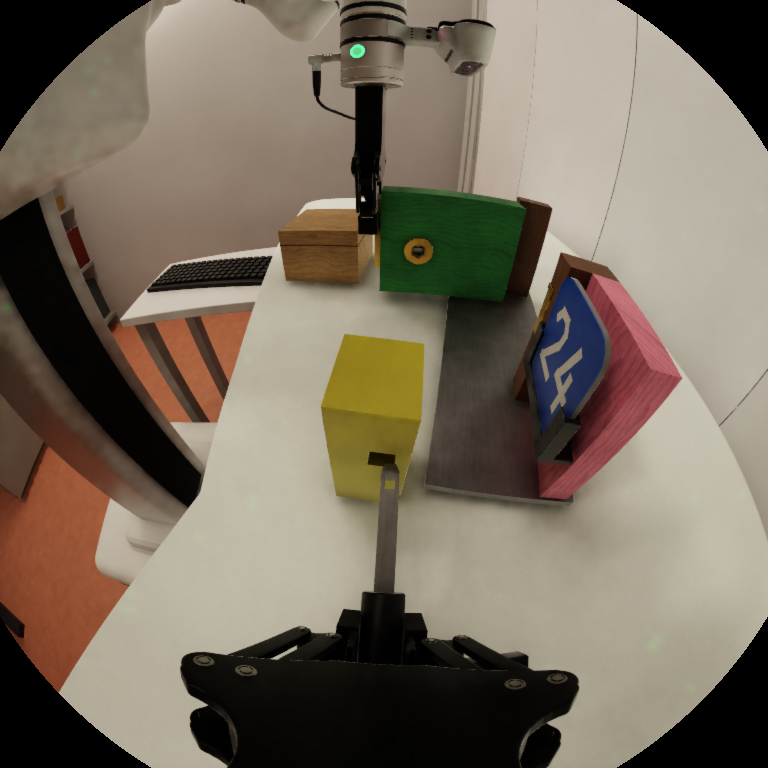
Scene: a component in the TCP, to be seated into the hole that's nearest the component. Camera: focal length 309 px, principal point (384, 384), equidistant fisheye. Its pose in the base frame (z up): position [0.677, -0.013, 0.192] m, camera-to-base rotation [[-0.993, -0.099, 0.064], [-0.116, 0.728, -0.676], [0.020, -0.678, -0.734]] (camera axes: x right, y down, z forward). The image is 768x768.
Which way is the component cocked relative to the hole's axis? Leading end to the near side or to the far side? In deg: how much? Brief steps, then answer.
If it were straight, the component would be seen about 62° from end-on
It's seen about 69° from end-on
Its tail end leans 69 - 62 = 7° to the far side, so its leading end points to the near side
Final answer: Near side, 7 degrees
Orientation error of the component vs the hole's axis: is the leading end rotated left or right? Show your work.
Leading end at (390, 465)
50 mm back along its center line: (384, 575)
If it were straight, that would be at (376, 574)
The difference has a component of 8.6 px right
At about 2.52 px/mm, that's 8.6 / 2.52 = 3.4 mm
Its tail end leans asin(3.4 / 50) = 4° that way, so its leading end points left
Final answer: Left
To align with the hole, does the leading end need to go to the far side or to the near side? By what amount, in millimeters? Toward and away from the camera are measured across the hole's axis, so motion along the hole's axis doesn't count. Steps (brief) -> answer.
Leading end at (390, 465), hole at (381, 459)
Gap along the axis ≈ 5.7 mm
Pushed straight in, it lands at (391, 454)
Its miss has a component of 6.3 px to the near side
Scale that way ≈ 1.01 px/mm
Offset = 6.3 / 1.01 = 6.2 mm
Final answer: Far side, 6.2 mm
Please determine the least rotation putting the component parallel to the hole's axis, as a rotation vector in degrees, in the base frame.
[7, 0, -4]
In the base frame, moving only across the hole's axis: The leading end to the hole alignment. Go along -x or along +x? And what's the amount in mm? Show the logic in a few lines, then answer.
Move right ≈ -4.7 mm, along [-1.00, 0.00, -0.04]
Move to the far side ≈ 6.2 mm, along [0.04, 0.00, -1.00]
x: -4.7 × -1.0 + 6.2 × 0.04 = 4.9 mm
Final answer: +x, 4.9 mm
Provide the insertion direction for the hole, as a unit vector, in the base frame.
[0.00, -1.00, 0.00]
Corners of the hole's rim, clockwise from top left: (367, 451), (396, 455), (393, 467), (367, 464)
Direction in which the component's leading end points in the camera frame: [0.05, -0.81, 0.59]
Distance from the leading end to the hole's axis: 7.8 mm
